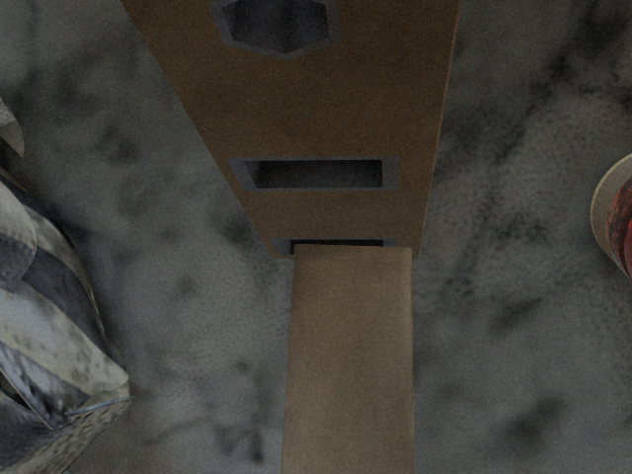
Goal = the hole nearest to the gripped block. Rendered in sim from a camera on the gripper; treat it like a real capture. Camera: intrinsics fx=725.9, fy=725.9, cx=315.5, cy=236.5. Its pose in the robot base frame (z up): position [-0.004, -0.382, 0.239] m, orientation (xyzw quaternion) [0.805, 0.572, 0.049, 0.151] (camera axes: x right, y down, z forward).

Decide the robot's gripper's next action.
Swing the gripped block's rear end 8° away from the viewer, pivoting on its leading end. Turn it 4° anticlockwise, as seen from its rear end. Shift the gripped block 8.3 mm to the left and 15.3 mm toward the viewer. Then slide it straight in.
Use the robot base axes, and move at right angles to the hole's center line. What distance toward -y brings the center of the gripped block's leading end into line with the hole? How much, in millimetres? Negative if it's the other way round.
3.9
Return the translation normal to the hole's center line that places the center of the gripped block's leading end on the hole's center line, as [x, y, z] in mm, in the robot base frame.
[-10.6, -3.9, 13.1]
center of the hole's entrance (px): (315, 174)
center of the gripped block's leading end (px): (351, 256)
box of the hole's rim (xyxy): [243, 159, 382, 188]
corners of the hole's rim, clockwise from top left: (243, 160), (382, 159), (382, 187), (256, 188)
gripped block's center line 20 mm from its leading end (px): (350, 342)
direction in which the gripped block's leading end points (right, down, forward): [0.04, -0.91, 0.42]
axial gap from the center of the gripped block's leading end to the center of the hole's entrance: 13.7 mm
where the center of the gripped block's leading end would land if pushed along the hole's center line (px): (352, 199)
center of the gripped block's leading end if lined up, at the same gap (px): (313, 236)
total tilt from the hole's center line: 8°
